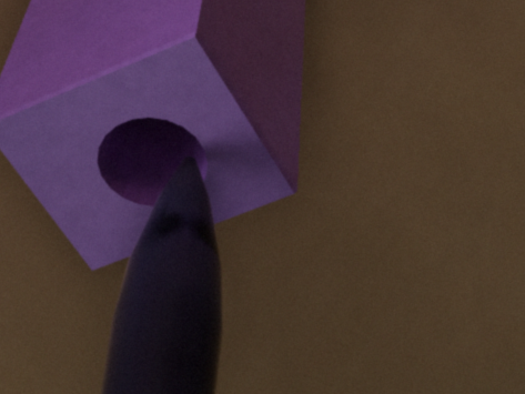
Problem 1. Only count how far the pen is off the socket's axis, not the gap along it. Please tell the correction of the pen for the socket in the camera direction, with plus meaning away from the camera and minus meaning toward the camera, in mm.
+2.3 mm
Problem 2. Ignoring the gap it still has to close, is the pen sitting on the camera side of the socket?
Yes
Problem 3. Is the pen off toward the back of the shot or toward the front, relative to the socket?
Toward the front
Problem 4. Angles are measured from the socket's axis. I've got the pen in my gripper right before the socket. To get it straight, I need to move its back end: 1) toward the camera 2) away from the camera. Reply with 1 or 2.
1
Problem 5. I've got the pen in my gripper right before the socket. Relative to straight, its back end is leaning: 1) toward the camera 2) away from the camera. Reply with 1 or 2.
2
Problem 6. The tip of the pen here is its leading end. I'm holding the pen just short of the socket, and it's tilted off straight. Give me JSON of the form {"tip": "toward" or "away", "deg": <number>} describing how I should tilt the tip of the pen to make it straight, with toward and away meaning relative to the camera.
{"tip": "away", "deg": 2}
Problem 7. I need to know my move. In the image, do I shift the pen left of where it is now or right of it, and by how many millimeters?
Left of it, 3.7 mm
